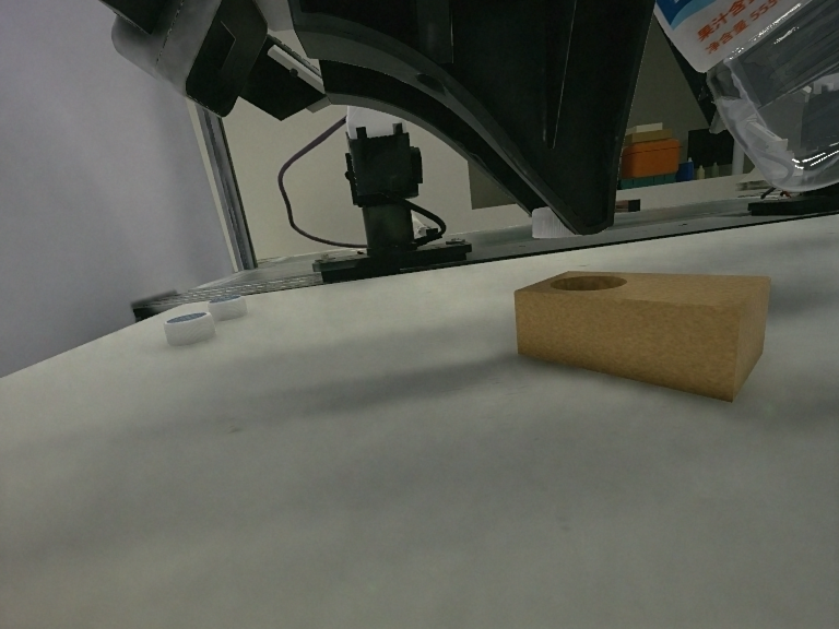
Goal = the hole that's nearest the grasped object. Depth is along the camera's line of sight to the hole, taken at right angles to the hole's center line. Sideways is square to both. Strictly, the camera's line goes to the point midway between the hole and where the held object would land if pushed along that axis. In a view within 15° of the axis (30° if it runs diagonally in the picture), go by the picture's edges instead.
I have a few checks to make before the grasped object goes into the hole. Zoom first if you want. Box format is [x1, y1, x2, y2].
[460, 180, 660, 380]
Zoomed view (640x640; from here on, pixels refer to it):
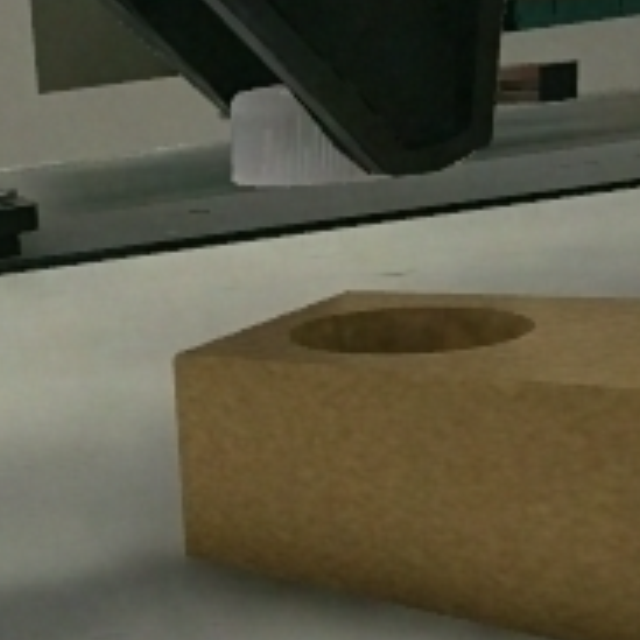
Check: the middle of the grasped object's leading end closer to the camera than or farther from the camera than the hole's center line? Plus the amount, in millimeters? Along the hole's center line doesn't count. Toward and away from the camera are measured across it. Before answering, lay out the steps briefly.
Bottom at [345, 170], hole at [406, 328]
Gap along the axis ≈ 20.1 mm
Pushed straight in, it lands at [349, 320]
Its miss has a component of 11.3 px farther from the camera
Scale that way ≈ 1.54 px/mm
Offset = 11.3 / 1.54 = 7.3 mm
Final answer: farther, 7.3 mm
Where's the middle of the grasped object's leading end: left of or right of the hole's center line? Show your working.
Bottom at [345, 170], hole at [406, 328]
Gap along the axis ≈ 20.1 mm
Pushed straight in, it lands at [349, 320]
Its miss has a component of 57.2 px left
Scale that way ≈ 8.25 px/mm
Offset = 57.2 / 8.25 = 6.9 mm
Final answer: left
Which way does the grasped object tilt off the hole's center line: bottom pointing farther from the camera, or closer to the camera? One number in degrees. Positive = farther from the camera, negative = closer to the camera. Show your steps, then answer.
If it were straight, the grasped object would be seen about 85° from end-on
It's seen about 84° from end-on
Its tail end leans 85 - 84 = 1° closer to the camera, so its bottom points farther from the camera
Final answer: +1
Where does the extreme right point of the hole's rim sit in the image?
[535, 322]
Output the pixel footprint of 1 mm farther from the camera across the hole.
1.6
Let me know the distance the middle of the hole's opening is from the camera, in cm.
16.8 cm
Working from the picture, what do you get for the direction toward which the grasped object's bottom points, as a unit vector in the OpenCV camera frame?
[0.13, 0.95, 0.27]
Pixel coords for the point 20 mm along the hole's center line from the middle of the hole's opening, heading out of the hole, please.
[404, 170]
